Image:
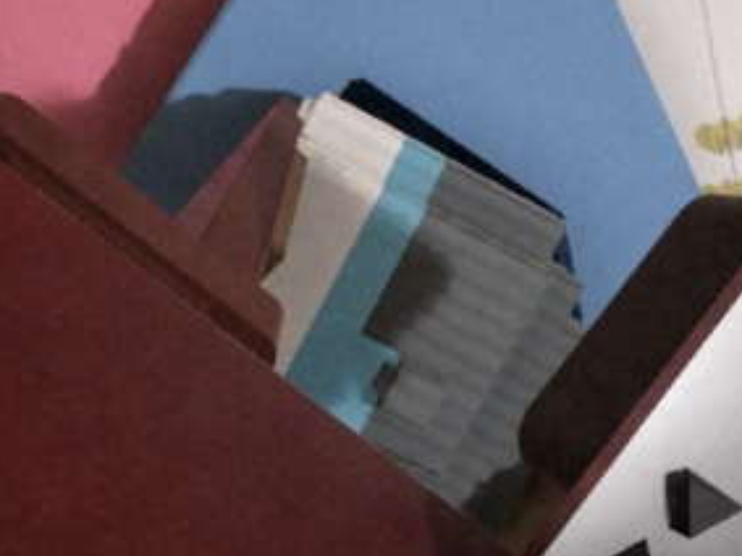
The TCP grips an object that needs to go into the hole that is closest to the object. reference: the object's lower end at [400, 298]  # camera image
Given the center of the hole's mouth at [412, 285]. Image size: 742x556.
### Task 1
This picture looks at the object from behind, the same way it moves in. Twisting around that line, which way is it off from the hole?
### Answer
Counterclockwise.

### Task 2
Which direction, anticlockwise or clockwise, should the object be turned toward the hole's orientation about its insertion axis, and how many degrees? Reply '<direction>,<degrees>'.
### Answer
clockwise,6
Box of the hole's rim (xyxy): [224, 79, 577, 486]
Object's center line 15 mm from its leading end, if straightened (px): [402, 316]
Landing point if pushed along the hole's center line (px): [399, 288]
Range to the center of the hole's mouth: 18.0 cm

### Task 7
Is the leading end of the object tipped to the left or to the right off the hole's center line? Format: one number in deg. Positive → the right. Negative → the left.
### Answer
-1
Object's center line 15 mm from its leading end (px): [404, 319]

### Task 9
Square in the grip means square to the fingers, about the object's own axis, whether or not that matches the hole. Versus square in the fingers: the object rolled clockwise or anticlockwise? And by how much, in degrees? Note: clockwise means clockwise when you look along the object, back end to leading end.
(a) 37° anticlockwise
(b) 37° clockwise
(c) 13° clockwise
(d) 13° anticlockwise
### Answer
d
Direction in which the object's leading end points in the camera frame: [-0.06, -0.19, 0.98]

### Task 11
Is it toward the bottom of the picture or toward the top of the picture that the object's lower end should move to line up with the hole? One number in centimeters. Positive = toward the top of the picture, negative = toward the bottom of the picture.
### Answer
0.05
